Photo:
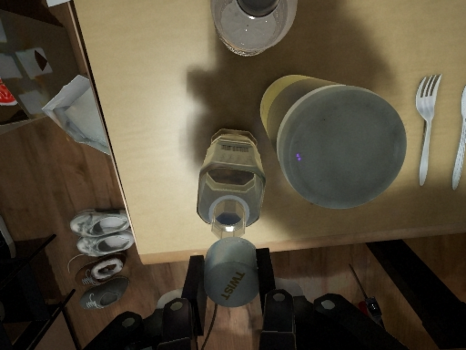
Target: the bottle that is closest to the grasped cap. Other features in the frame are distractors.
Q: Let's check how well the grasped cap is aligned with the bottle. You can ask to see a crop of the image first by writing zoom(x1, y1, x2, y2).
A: zoom(170, 170, 310, 310)
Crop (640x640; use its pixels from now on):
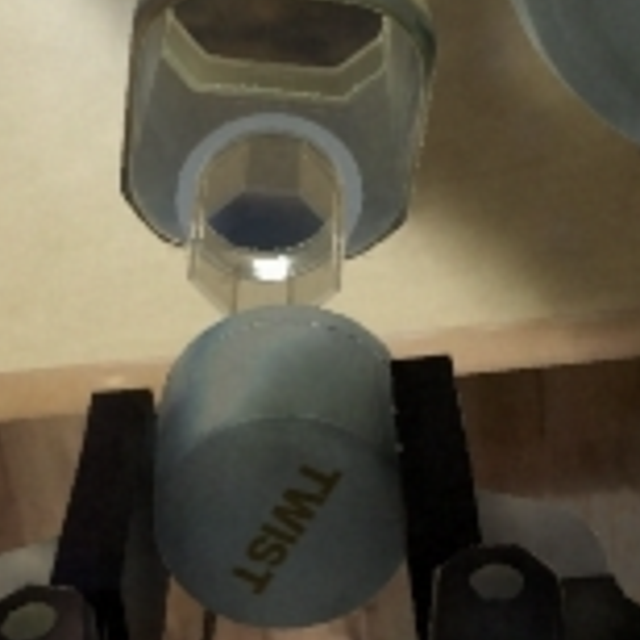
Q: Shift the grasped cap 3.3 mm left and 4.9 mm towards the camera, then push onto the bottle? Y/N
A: No. That move goes the wrong way. Move the grasped cap 3.3 mm left and 4.9 mm away from the camera. Then push it straight on.
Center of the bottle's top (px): [266, 257]
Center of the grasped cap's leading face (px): [284, 415]
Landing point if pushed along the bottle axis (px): [288, 230]
